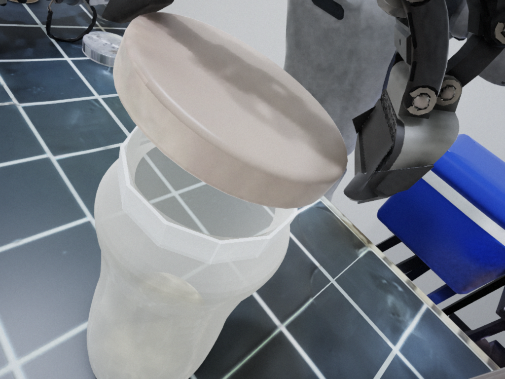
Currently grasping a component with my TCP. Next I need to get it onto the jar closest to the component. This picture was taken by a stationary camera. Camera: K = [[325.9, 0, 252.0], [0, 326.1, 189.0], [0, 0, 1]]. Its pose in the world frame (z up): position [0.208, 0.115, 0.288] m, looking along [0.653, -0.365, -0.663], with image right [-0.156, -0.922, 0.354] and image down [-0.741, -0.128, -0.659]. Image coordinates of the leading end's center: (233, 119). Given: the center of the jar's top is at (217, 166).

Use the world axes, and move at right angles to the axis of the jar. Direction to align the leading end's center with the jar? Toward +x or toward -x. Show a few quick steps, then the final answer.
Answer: Move to the right ≈ 1.4 mm, along [-0.33, -0.94, 0.00]
Move away from the viewer ≈ -23.1 mm, along [0.94, -0.33, 0.00]
x: 1.4 × -0.33 + -23.1 × 0.94 = -22.2 mm
Final answer: -x
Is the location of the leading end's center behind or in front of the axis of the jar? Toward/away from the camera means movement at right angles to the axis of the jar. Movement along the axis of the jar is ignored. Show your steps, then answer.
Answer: Leading end at (233, 119), jar at (217, 166)
Gap along the axis ≈ 10.2 mm
Pushed straight on, it lands at (226, 136)
Its miss has a component of 31.1 px away from the viewer
Scale that way ≈ 1.35 px/mm
Offset = 31.1 / 1.35 = 23.0 mm
Final answer: behind
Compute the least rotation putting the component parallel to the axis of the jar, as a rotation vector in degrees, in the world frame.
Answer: [-11, -2, 0]
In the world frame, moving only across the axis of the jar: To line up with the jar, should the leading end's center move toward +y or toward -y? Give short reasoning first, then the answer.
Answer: Move to the right ≈ 1.4 mm, along [-0.33, -0.94, 0.00]
Move away from the viewer ≈ -23.1 mm, along [0.94, -0.33, 0.00]
y: 1.4 × -0.94 + -23.1 × -0.33 = 6.3 mm
Final answer: +y
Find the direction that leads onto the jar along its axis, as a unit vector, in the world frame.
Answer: [0.00, 0.00, -1.00]
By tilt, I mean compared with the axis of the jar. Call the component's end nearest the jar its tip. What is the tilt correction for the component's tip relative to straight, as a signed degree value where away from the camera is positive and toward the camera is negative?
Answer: +5°
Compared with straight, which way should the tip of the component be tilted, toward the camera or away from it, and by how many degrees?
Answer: Away from the camera, 5°
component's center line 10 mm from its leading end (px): (244, 101)
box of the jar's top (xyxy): [120, 110, 298, 243]
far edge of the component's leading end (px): (247, 80)
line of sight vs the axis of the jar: 50°
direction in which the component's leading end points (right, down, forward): [-0.52, 0.64, 0.56]
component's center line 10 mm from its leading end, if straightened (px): (240, 100)
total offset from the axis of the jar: 23.2 mm
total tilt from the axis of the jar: 11°
